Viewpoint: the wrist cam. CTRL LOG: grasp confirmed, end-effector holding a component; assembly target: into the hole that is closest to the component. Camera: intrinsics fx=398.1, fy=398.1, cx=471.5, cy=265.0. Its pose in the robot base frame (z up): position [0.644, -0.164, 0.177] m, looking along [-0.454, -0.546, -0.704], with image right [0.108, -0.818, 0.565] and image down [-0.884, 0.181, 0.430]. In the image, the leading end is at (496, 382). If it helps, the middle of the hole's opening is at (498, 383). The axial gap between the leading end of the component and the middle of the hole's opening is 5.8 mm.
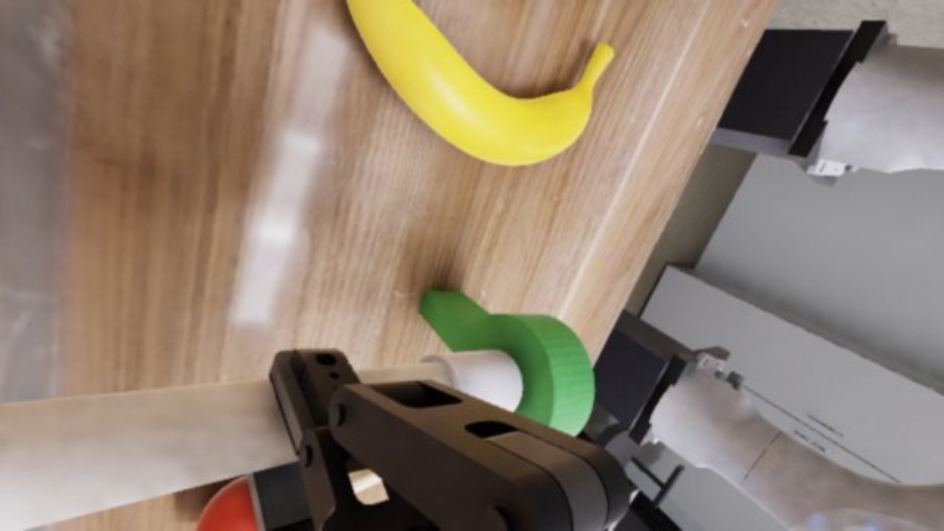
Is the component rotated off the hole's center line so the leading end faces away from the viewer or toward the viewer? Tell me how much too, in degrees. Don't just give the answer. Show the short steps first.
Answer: Leading end at (496, 382)
50 mm back along its center line: (422, 395)
If it were straight, that would be at (415, 395)
The difference has a component of 6.3 px toward the viewer
At about 1.28 px/mm, that's 6.3 / 1.28 = 4.9 mm
Its back end leans asin(4.9 / 50) = 6° that way, so its leading end points away from the viewer
Answer: away, 6°

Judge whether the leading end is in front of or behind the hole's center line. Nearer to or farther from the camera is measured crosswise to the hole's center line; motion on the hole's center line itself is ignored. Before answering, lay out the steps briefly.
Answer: Leading end at (496, 382), hole at (498, 383)
Gap along the axis ≈ 5.8 mm
Pushed straight in, it lands at (504, 381)
Its miss has a component of 6.0 px toward the viewer
Scale that way ≈ 1.31 px/mm
Offset = 6.0 / 1.31 = 4.6 mm
Answer: in front

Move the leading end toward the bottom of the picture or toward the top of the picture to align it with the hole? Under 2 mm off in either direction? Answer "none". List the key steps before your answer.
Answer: Leading end at (496, 382), hole at (498, 383)
Gap along the axis ≈ 5.8 mm
Pushed straight in, it lands at (504, 381)
Its miss has a component of 0.8 px toward the top of the picture
Scale that way ≈ 1.95 px/mm
Offset = 0.8 / 1.95 = 0.4 mm
Answer: none

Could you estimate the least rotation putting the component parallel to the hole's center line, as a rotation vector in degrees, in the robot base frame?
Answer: [-4, 1, 4]

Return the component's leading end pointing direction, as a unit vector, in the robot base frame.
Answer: [-0.35, -0.94, -0.08]

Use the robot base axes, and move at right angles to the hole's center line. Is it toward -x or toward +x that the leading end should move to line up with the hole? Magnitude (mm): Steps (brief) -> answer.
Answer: Move toward the bottom of the picture ≈ 0.4 mm, along [-0.69, 0.21, 0.69]
Move away from the viewer ≈ 4.6 mm, along [-0.67, 0.20, -0.72]
x: 0.4 × -0.69 + 4.6 × -0.67 = -3.4 mm
Answer: -x, 3.4 mm

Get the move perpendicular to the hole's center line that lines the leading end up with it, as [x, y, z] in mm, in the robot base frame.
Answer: [-3.3, 1.0, -3.0]
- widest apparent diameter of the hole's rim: 67 px
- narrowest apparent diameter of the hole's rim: 45 px
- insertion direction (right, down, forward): [0.75, 0.08, 0.65]
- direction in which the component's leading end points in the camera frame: [0.68, 0.10, 0.72]
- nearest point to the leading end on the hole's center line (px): (490, 384)
